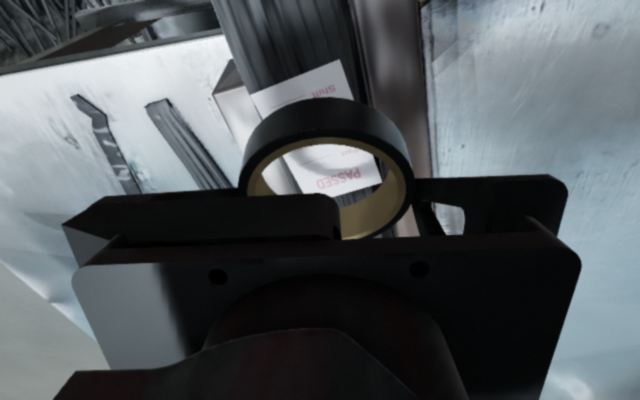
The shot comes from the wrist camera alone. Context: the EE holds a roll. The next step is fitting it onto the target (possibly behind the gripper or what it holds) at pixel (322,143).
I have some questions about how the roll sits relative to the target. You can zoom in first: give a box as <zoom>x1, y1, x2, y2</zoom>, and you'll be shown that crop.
<zoom>160, 0, 470, 310</zoom>
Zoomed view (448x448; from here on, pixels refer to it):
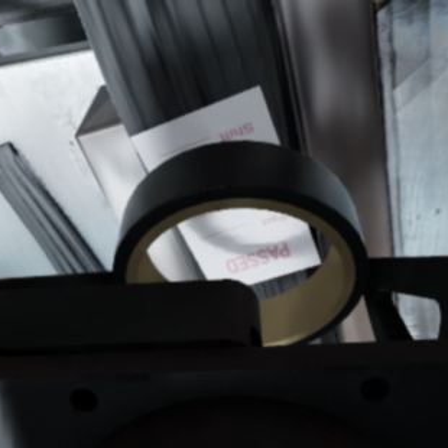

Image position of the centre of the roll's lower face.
(239, 242)

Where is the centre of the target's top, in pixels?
(234, 207)

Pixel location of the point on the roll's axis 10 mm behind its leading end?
(239, 262)

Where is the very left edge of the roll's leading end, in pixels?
(123, 244)

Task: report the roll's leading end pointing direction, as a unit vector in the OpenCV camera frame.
[-0.01, -0.75, 0.66]

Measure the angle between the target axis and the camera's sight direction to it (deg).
30

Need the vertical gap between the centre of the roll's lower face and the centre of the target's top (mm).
43.3

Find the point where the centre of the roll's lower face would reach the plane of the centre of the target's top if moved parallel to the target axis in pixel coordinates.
(238, 185)

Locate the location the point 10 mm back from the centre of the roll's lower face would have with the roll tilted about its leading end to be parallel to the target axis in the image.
(239, 258)

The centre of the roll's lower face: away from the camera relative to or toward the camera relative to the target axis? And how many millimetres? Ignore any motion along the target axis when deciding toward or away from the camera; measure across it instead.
10.6 mm toward

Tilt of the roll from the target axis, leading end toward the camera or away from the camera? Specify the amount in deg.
9° toward

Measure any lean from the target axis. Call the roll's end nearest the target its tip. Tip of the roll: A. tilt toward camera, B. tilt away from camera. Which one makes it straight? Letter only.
B
